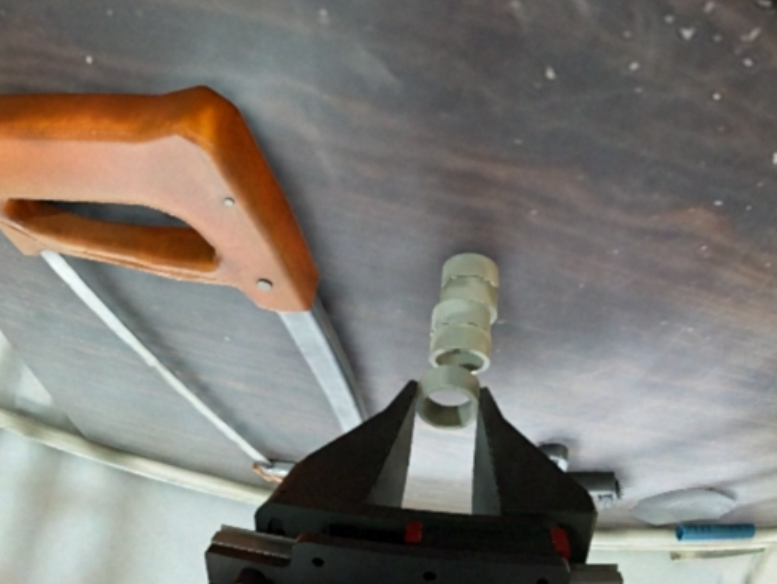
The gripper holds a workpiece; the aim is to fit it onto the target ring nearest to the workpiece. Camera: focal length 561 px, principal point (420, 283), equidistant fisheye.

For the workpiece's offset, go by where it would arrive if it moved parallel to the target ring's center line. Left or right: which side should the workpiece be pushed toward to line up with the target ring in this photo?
right

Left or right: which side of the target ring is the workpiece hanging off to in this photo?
left

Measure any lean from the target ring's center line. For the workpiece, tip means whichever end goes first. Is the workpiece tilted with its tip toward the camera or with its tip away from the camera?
It's tilted 22° with its tip away from the camera.

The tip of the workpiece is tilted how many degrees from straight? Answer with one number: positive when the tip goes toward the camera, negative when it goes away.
-22°

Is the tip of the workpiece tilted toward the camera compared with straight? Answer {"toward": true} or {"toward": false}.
{"toward": false}
